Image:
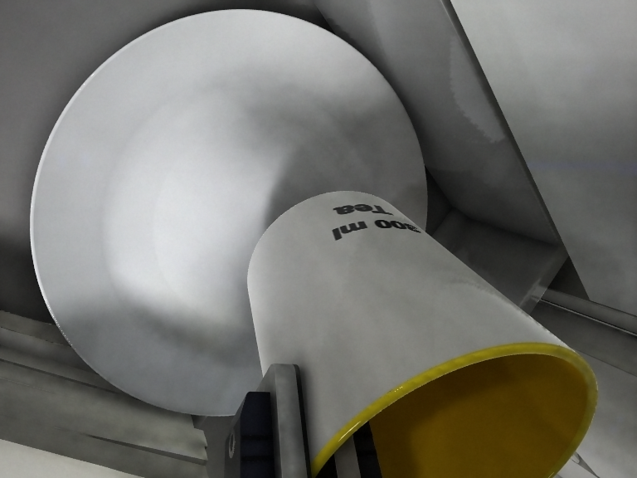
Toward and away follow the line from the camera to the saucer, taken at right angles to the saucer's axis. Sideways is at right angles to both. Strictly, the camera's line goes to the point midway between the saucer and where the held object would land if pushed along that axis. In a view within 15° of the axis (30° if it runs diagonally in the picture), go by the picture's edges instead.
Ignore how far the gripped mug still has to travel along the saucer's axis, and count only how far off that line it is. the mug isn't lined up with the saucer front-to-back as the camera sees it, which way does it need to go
forward, toward the camera
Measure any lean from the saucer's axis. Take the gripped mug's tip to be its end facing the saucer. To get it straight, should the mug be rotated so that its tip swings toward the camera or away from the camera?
Toward the camera
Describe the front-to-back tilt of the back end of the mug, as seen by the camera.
Leaning toward the camera
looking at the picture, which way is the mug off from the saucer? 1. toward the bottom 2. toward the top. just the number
1
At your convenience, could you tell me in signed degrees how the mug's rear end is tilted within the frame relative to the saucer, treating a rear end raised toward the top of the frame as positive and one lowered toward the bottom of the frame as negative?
-17°
